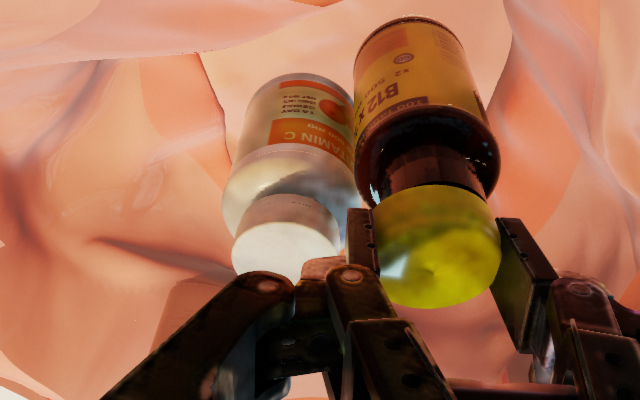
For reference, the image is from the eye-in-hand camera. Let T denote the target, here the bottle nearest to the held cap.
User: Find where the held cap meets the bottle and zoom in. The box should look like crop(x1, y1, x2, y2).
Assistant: crop(350, 120, 590, 360)
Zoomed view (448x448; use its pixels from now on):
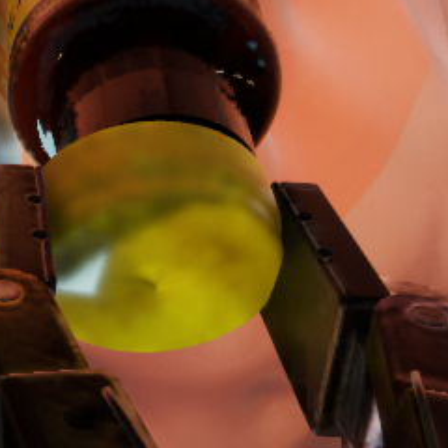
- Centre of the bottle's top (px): x=159, y=192
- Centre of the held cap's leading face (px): x=145, y=211
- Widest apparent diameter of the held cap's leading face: 250 px
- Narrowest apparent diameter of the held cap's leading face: 166 px
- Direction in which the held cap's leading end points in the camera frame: [0.03, -0.69, 0.72]
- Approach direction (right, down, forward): [0.04, -0.64, 0.77]
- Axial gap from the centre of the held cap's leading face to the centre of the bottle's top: 3.2 mm
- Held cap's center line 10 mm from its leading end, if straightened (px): x=151, y=255
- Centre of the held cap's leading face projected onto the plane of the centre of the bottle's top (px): x=143, y=198
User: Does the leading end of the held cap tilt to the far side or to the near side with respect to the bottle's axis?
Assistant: Near side
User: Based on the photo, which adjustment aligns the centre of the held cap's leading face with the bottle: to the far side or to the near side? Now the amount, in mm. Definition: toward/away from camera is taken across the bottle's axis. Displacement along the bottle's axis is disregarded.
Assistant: Near side, 0.7 mm
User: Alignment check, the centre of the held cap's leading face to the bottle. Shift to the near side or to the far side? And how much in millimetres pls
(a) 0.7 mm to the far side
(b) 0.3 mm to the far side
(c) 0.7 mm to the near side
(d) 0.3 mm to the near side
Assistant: c
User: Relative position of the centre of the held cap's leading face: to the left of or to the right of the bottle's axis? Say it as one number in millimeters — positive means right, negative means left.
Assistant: -2.8
